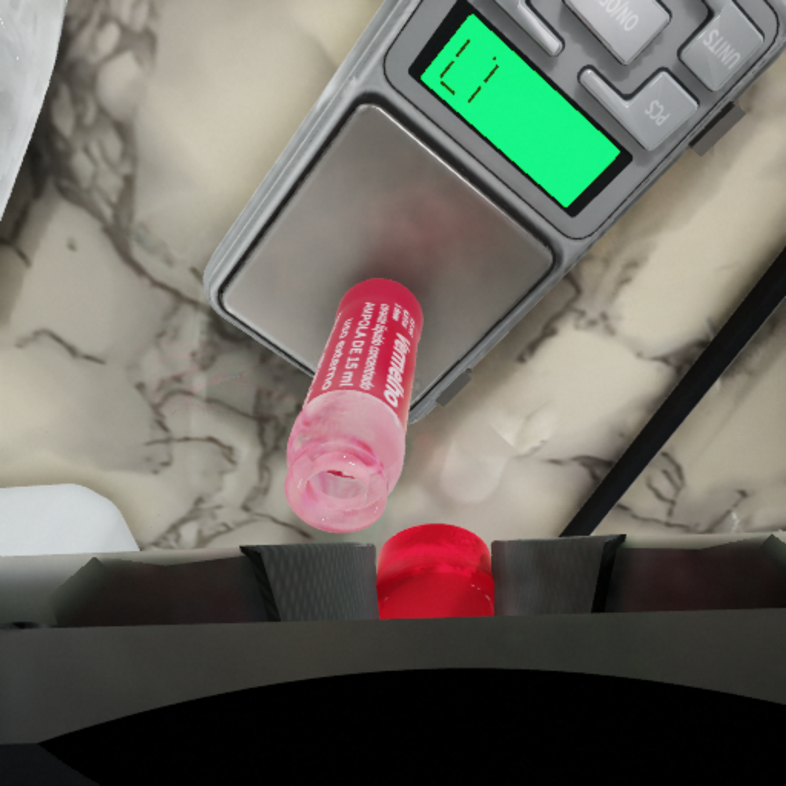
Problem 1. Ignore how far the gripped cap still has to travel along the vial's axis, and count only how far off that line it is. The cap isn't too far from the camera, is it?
Yes, it is.
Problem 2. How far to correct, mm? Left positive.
15.8 mm
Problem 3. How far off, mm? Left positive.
-15.8 mm
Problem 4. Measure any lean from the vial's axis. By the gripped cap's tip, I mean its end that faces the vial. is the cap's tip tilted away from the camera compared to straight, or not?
no
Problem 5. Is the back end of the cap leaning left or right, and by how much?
Right, 5.9°
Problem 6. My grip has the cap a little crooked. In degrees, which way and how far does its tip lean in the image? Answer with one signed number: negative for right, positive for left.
5.9°
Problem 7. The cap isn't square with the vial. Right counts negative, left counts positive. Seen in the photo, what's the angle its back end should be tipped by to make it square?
5.9°
